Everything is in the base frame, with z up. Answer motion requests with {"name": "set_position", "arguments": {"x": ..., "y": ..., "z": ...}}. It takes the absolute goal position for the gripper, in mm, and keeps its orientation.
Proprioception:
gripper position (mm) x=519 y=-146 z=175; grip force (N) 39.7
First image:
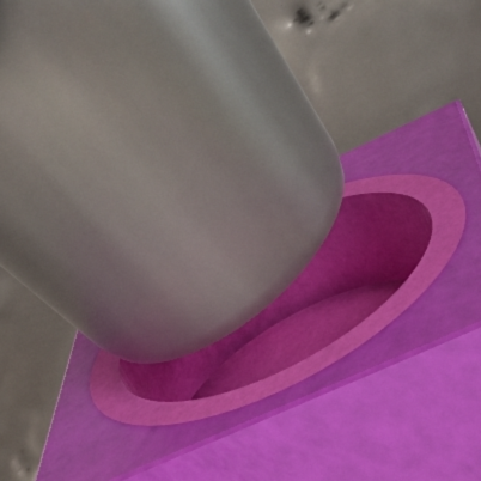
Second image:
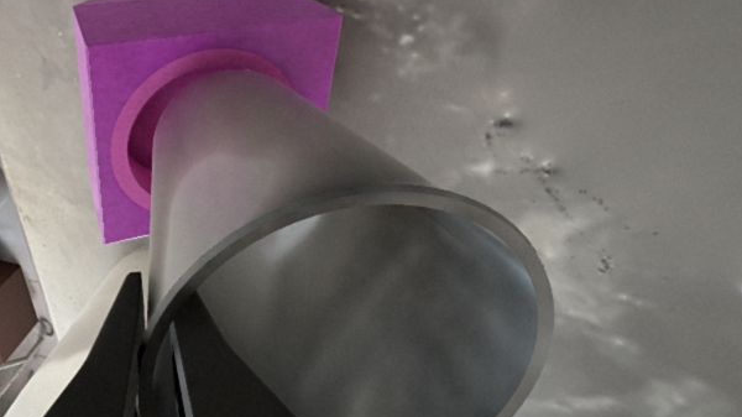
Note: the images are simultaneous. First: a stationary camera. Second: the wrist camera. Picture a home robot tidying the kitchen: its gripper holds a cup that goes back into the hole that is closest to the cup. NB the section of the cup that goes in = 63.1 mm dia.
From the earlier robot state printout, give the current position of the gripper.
x=519 y=-146 z=175
